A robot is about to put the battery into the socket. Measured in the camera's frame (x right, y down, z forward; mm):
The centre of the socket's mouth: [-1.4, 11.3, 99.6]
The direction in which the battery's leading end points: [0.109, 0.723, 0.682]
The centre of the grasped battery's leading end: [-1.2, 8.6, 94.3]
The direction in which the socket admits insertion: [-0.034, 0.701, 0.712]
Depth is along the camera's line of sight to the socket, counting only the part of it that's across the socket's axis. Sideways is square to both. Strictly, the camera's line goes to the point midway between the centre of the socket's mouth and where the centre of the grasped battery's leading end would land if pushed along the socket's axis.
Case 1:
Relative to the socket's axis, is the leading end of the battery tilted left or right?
right

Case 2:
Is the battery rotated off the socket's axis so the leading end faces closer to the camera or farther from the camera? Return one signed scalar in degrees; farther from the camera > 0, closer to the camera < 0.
-2

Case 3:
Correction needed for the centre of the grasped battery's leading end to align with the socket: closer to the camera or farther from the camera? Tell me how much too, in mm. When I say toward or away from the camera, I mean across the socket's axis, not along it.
farther, 1.8 mm
